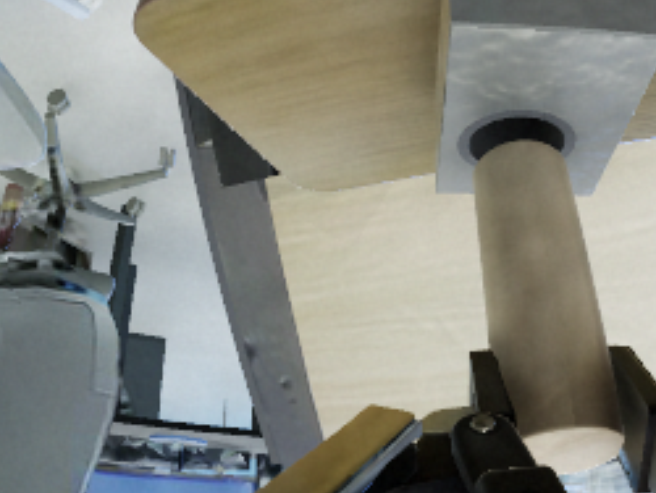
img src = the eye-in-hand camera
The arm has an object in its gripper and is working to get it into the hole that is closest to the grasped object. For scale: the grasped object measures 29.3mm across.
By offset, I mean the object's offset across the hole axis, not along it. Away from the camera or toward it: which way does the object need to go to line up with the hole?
away
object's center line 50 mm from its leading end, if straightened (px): (531, 333)
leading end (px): (520, 174)
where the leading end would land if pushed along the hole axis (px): (517, 139)

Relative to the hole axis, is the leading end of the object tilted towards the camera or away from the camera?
away

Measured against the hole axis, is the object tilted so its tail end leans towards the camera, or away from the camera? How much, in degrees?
towards, 15.6°
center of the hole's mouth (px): (516, 144)
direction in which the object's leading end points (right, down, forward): [-0.05, -0.79, 0.61]
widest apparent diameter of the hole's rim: 97 px
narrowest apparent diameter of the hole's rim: 52 px

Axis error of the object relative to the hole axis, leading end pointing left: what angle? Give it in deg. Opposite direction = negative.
+3.7

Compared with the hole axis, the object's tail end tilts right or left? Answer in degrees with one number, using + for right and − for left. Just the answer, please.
+3.7

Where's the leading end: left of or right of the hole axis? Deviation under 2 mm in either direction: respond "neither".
neither

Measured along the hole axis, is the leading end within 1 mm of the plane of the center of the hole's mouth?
no
